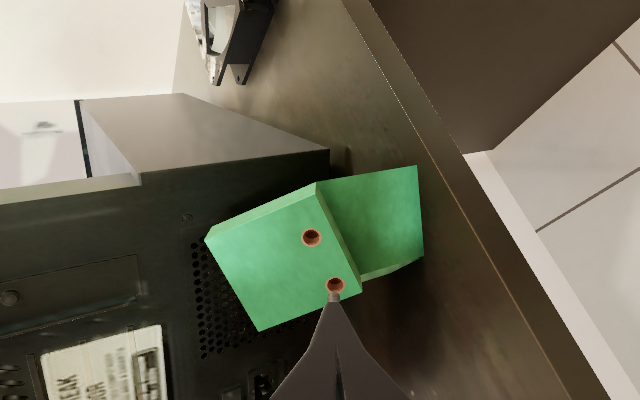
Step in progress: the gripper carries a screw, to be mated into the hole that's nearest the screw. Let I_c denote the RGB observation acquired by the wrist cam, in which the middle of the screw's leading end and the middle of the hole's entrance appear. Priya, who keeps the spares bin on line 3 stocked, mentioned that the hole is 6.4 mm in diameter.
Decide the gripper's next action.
Tilt the screw's back end 9.1° toward the camera, pivoting on its leading end. Move the screw 0.8 mm right and 5.8 mm away from the camera. Then guide it straight in.
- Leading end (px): (333, 295)
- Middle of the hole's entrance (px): (335, 285)
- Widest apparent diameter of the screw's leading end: 13 px
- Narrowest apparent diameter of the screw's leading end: 10 px
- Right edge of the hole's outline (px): (343, 284)
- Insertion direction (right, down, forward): [0.01, -0.34, 0.94]
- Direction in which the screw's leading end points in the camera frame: [0.00, -0.48, 0.87]
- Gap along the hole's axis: 17.3 mm
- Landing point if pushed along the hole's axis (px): (332, 272)
